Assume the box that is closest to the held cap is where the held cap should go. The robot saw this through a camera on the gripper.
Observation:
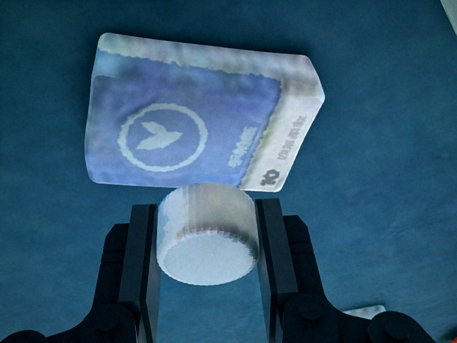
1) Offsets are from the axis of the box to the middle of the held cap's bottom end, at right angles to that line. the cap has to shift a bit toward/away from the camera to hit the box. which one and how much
away, 4.9 mm

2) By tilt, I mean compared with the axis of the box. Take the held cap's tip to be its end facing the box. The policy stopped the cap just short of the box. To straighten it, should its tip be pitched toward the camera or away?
Its tip should be pitched toward the camera.

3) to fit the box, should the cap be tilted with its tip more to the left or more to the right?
left

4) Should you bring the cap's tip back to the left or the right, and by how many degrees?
The left, 3°

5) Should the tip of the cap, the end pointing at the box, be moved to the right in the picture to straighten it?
No
